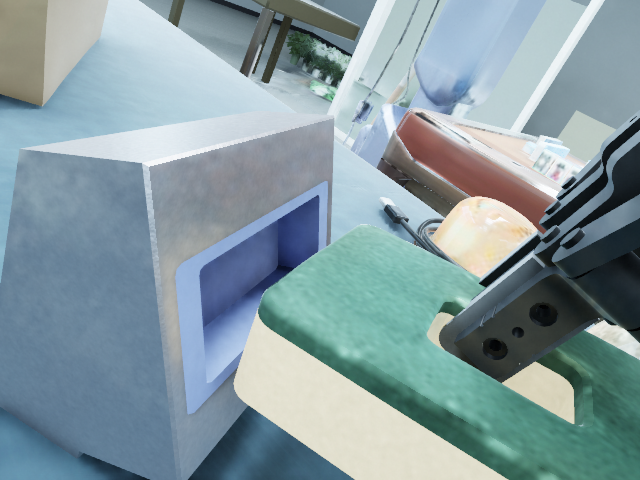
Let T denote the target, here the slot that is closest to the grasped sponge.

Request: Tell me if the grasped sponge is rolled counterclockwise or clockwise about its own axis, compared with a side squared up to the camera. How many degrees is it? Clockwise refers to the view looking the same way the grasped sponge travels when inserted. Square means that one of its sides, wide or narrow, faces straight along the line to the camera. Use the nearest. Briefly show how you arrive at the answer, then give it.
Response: Across its leading end, its midline runs from (291,326) to (319,247)
Square to the camera, that would run from (279,332) to (329,246)
So it's rolled about 34° counterclockwise
Answer: 34° counterclockwise
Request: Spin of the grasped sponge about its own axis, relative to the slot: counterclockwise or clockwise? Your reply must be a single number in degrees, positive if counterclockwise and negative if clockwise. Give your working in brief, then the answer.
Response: Across its leading end, its midline runs from (291,326) to (319,247)
Matched to the slot, that would run from (291,326) to (319,248)
So it's rolled about 1° clockwise
Answer: -1
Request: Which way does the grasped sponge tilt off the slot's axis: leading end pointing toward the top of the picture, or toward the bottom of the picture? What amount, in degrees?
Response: 18° up
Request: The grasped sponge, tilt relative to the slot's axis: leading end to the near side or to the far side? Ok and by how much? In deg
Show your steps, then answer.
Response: If it were straight, the grasped sponge would be seen about 69° from end-on
It's seen about 74° from end-on
Its back end leans 74 - 69 = 5° to the far side, so its leading end points to the near side
Answer: 5° to the near side
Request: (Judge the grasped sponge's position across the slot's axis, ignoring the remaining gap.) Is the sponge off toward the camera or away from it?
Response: away
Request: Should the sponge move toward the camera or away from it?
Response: toward
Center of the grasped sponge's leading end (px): (304,289)
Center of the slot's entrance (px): (273,272)
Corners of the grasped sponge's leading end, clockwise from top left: (256,290), (361,220), (334,288), (228,382)
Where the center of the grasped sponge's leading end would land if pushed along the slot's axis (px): (273,282)
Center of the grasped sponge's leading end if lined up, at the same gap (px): (304,278)
